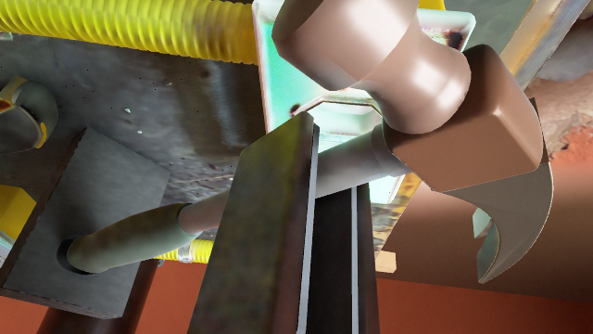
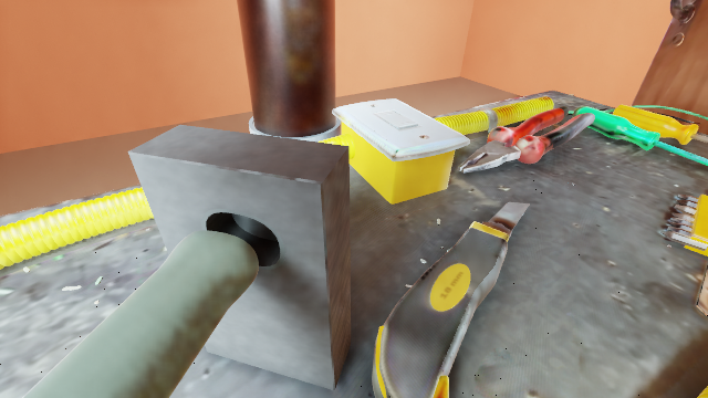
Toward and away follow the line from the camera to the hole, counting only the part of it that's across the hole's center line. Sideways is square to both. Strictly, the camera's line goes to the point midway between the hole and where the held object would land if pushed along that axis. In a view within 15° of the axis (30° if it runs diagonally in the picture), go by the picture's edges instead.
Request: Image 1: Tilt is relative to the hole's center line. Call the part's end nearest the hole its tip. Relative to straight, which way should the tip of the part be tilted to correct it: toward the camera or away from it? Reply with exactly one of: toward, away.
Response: toward

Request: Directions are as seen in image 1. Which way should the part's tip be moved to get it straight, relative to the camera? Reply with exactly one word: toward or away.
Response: toward

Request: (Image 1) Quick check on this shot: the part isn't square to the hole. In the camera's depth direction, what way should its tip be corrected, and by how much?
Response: Toward the camera, 7°

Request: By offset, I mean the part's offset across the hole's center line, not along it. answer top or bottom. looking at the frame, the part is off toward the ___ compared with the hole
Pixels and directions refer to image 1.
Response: bottom
